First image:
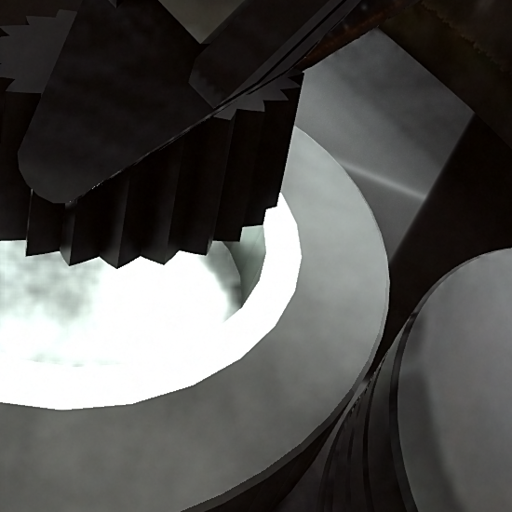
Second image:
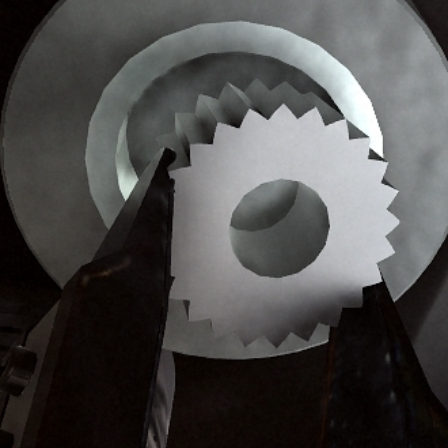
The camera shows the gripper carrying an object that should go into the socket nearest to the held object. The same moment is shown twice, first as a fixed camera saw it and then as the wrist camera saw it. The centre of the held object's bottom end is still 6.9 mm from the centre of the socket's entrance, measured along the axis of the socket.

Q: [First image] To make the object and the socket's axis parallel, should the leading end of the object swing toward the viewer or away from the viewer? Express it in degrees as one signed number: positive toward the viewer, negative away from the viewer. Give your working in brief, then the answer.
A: If it were straight, the object would be seen about 46° from end-on
It's seen about 58° from end-on
Its tail end leans 58 - 46 = 12° away from the viewer, so its leading end points toward the viewer
Answer: -12
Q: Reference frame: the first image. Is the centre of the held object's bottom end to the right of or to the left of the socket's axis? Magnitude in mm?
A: right, 0.9 mm
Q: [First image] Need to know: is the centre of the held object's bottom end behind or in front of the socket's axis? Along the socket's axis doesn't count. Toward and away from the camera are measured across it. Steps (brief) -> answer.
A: The first image: leading end at (138, 184), socket at (112, 233)
The second image: leading end at (254, 188), socket at (235, 165)
Let g be the gap along the axis, d the offset away from the first image's camera, and s the offset to the right in the first image
s ≈ 0.9 mm
In the first image it looks 7.3 mm out along the axis: 0.68 g + 0.73 d = 7.3
In the second image it looks 3.6 mm across the axis (right is positive): 1.0 d - 0.02 s = 3.6
Solving: g = 6.9 mm, d = 3.6 mm
Answer: behind
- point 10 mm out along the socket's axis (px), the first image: (130, 184)
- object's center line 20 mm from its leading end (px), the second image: (279, 227)
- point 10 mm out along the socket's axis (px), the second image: (233, 190)
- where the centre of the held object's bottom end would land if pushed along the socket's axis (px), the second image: (254, 171)
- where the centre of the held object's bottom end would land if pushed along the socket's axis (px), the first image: (125, 216)
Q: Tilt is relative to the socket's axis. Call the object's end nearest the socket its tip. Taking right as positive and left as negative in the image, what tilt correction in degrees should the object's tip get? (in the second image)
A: 11°
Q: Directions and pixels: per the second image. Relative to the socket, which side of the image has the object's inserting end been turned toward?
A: Left
